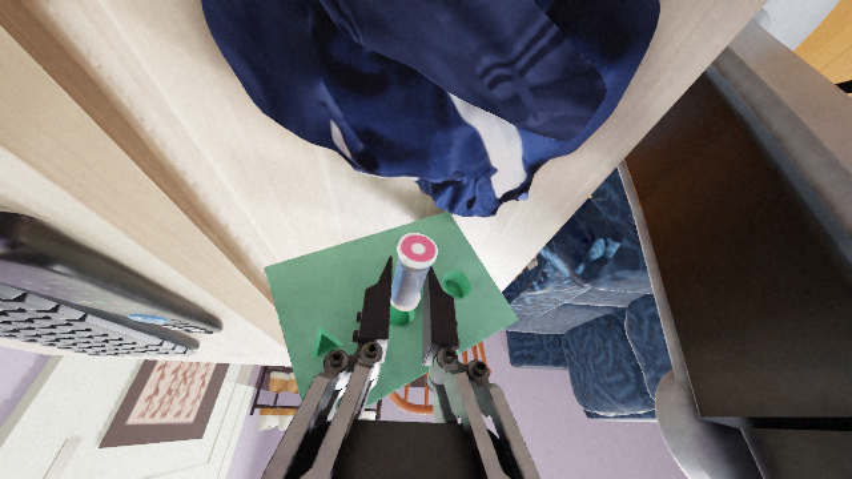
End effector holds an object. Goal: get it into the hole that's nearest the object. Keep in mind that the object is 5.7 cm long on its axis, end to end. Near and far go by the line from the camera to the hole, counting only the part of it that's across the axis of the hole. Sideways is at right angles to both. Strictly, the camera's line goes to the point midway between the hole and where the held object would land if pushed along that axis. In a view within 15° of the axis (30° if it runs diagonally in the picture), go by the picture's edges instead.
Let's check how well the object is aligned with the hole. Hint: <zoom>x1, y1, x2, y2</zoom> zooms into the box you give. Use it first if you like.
<zoom>330, 220, 470, 360</zoom>
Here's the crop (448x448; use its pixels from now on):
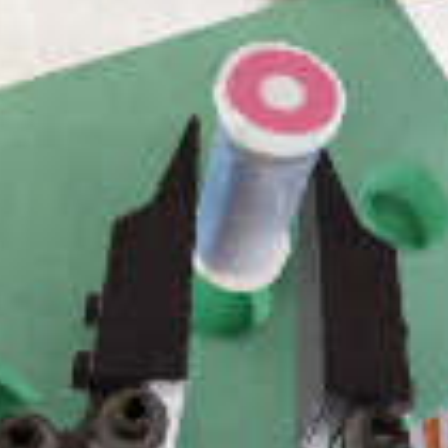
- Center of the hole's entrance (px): (218, 287)
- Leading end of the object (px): (235, 248)
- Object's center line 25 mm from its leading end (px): (256, 186)
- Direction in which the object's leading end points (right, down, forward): [-0.22, 0.62, 0.75]
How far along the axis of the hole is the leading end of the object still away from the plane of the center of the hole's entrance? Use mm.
Hard to tell from this far: about 13 to 35 mm. A closer look would settle it.
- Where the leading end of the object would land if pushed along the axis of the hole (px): (222, 277)
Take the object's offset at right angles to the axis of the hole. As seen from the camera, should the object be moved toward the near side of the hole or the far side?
near
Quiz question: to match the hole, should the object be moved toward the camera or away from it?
Toward it
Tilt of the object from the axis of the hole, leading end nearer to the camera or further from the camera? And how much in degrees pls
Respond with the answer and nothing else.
Nearer, 7°
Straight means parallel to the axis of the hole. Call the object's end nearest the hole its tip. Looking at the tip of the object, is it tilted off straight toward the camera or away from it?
Toward
